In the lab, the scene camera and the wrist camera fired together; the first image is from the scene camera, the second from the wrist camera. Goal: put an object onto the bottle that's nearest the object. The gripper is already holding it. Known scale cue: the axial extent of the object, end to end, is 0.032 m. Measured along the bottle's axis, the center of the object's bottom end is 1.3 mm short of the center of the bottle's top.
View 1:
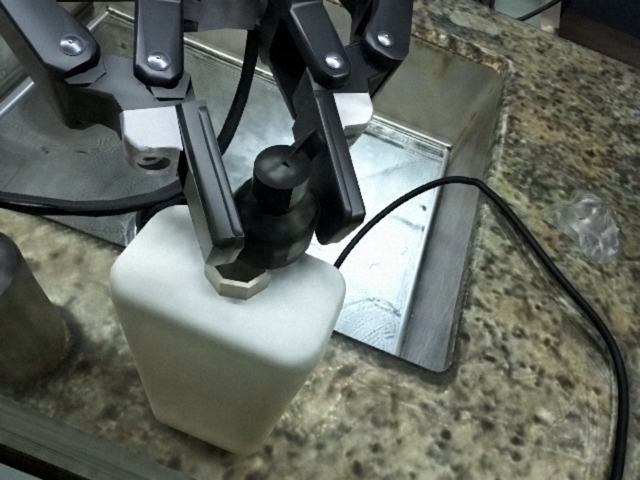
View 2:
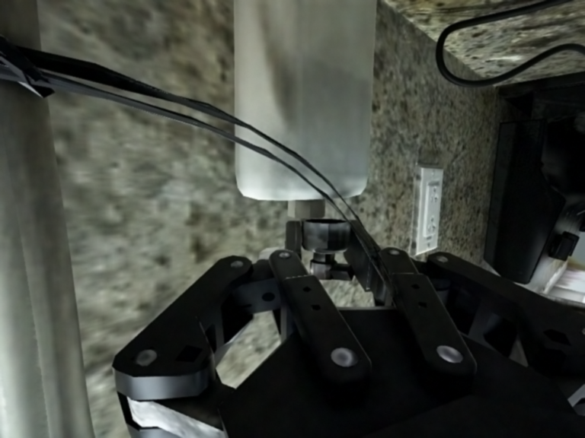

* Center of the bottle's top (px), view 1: [241, 255]
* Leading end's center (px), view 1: [270, 233]
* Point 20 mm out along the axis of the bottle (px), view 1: [246, 216]
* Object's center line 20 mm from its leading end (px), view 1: [278, 192]
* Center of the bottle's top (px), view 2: [306, 216]
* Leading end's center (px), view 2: [325, 219]
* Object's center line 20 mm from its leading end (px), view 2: [323, 257]
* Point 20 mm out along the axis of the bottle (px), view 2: [305, 252]
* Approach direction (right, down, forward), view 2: [0.02, -0.99, -0.13]
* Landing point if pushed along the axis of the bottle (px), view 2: [325, 217]
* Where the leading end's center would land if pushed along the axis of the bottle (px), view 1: [269, 235]

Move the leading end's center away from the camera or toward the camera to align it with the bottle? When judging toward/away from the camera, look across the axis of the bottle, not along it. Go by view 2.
Away

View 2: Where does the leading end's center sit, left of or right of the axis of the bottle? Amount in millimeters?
10 mm right

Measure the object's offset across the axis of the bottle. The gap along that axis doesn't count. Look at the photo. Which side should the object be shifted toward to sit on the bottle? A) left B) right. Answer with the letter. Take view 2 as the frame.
A

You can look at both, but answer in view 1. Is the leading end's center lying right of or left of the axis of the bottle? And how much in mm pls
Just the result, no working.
7 mm right

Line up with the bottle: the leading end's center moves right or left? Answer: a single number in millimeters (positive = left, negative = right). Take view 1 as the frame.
7
